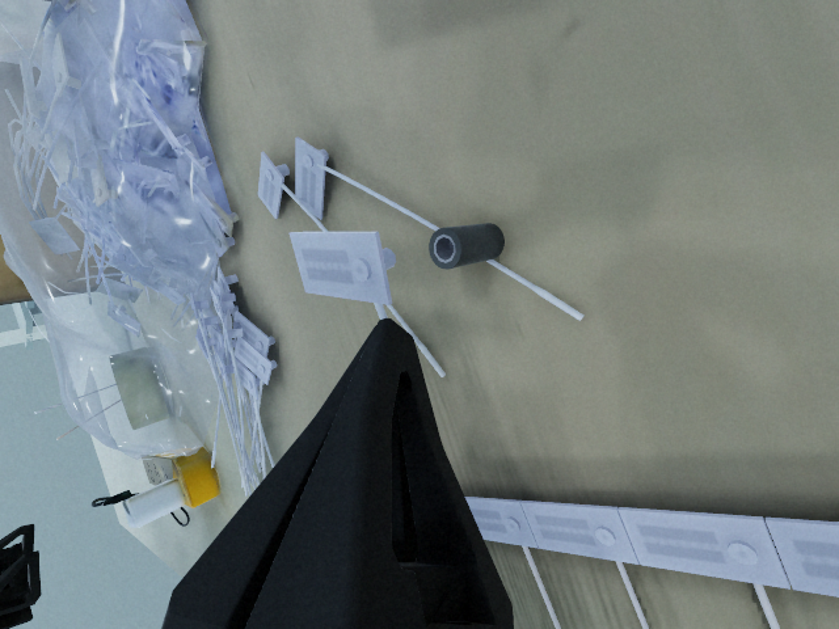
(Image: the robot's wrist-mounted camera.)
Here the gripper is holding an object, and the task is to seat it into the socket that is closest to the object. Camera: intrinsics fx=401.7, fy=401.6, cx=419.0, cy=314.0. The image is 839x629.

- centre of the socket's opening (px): (444, 248)
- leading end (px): (388, 257)
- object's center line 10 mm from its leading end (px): (364, 268)
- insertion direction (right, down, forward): [0.66, -0.22, 0.71]
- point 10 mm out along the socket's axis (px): (425, 251)

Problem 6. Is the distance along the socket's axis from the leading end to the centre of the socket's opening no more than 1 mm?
no
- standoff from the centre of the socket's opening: 27.1 mm
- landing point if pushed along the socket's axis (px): (444, 248)

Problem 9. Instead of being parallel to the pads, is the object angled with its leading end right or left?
right

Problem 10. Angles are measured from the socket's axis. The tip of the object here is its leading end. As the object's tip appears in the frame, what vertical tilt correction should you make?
Tip tilted down

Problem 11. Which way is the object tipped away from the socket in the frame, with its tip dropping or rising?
rising

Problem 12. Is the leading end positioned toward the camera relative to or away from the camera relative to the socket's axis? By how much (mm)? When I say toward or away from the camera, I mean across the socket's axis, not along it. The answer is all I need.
0.2 mm toward
